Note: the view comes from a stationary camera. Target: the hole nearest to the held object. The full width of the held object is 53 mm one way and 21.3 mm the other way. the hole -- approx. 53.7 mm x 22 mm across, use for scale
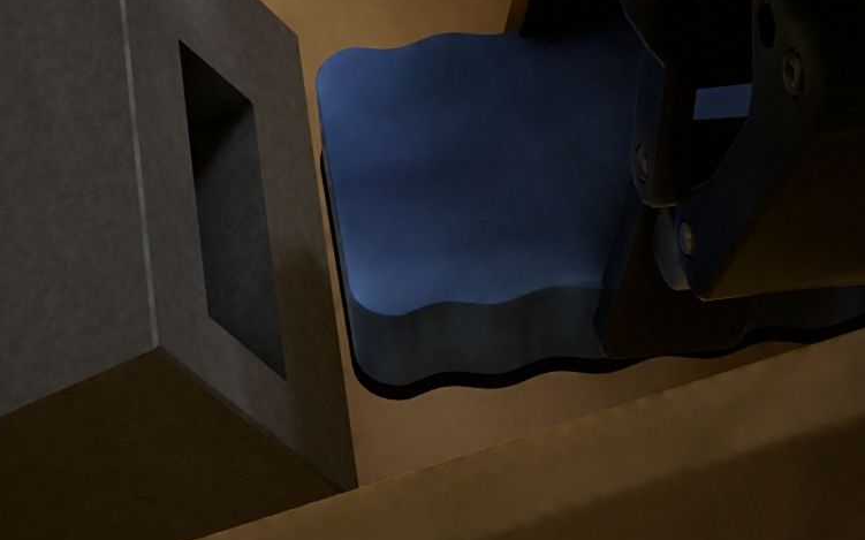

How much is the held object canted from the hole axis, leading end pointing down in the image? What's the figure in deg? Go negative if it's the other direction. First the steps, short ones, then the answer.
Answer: Leading end at (332, 226)
30 mm back along its center line: (528, 199)
If it were straight, that would be at (505, 149)
The difference has a component of 56.1 px down in the image
At about 6.7 px/mm, that's 56.1 / 6.7 = 8.4 mm
Its back end leans asin(8.4 / 30) = 16° that way, so its leading end points up in the image
=> -16

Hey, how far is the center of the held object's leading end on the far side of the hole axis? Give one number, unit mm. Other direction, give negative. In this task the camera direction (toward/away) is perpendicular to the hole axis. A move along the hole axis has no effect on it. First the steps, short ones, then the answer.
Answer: Leading end at (332, 226), hole at (231, 206)
Gap along the axis ≈ 14.8 mm
Pushed straight in, it lands at (249, 263)
Its miss has a component of 7.4 px toward the camera
Scale that way ≈ 2.54 px/mm
Offset = 7.4 / 2.54 = 2.9 mm
=> -2.9

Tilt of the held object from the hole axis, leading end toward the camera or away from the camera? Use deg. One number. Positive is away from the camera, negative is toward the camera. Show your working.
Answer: If it were straight, the held object would be seen about 69° from end-on
It's seen about 92° from end-on
Its back end leans 92 - 69 = 23° away from the camera, so its leading end points toward the camera
=> -23

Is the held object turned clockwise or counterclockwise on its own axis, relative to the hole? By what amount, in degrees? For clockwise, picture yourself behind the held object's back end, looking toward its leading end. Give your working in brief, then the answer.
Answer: Across its leading end, its midline runs from (313, 109) to (352, 350)
Matched to the hole, that would run from (312, 106) to (352, 352)
So it's rolled about 1° clockwise
=> clockwise, 1°

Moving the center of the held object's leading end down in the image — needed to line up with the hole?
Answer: no

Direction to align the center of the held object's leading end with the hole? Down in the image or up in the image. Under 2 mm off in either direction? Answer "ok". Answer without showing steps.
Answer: up

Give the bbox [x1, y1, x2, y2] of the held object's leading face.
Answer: [308, 65, 356, 391]

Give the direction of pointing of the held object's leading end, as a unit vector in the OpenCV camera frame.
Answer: [-0.99, 0.14, -0.02]

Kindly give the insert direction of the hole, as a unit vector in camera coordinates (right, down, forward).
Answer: [-0.85, 0.38, 0.37]

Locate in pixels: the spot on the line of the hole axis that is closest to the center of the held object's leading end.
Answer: (313, 169)
